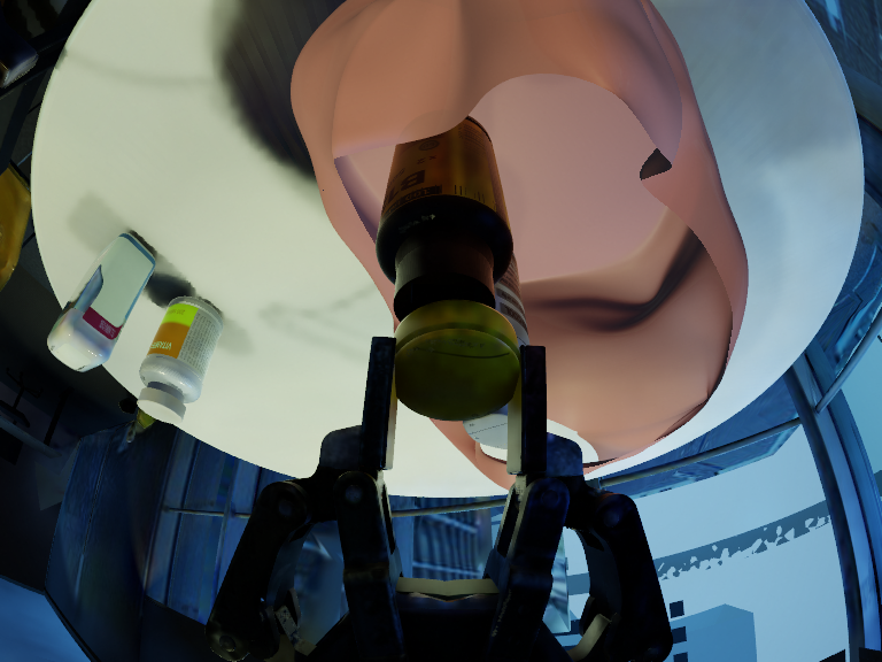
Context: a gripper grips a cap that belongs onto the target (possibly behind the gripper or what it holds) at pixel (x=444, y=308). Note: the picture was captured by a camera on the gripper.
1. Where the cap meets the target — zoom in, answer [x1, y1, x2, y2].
[360, 240, 600, 480]
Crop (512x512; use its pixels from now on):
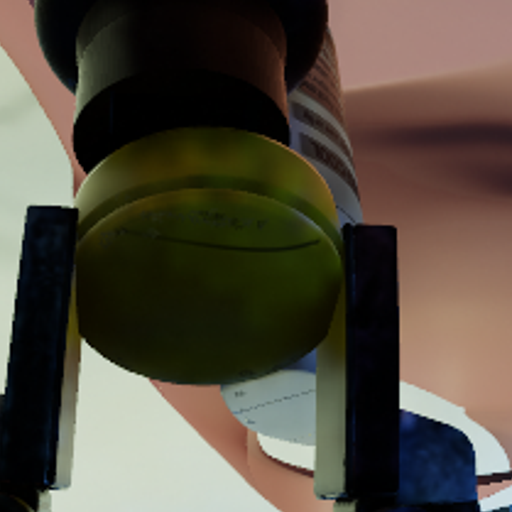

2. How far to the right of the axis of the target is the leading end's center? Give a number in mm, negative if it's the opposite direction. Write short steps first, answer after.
Leading end at (203, 233), target at (181, 145)
Gap along the axis ≈ 7.8 mm
Pushed straight on, it lands at (203, 191)
Its miss has a component of 21.2 px to the right
Scale that way ≈ 6.67 px/mm
Offset = 21.2 / 6.67 = 3.2 mm
Answer: 3.2

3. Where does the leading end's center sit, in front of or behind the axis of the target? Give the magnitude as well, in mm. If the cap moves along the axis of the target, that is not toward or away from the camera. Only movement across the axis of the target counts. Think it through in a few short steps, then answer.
Leading end at (203, 233), target at (181, 145)
Gap along the axis ≈ 7.8 mm
Pushed straight on, it lands at (203, 191)
Its miss has a component of 46.1 px away from the viewer
Scale that way ≈ 4.15 px/mm
Offset = 46.1 / 4.15 = 11.1 mm
Answer: 11.1 mm behind

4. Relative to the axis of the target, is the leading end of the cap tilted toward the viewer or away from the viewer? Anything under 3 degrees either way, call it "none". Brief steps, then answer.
Leading end at (203, 233)
10 mm back along its center line: (204, 282)
If it were straight, that would be at (204, 291)
The difference has a component of 7.1 px toward the viewer
At about 3.56 px/mm, that's 7.1 / 3.56 = 2.0 mm
Its tail end leans asin(2.0 / 10) = 12° that way, so its leading end points away from the viewer
Answer: Away

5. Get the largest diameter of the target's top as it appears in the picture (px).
219

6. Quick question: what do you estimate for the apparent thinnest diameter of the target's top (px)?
142

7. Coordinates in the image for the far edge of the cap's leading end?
(203, 319)

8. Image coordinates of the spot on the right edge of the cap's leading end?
(336, 232)

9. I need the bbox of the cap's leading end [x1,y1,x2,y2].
[71, 126, 336, 319]

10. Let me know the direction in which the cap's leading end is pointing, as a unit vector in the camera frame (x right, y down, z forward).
[0.01, -0.66, 0.75]

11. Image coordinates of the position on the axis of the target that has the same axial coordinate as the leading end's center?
(181, 188)
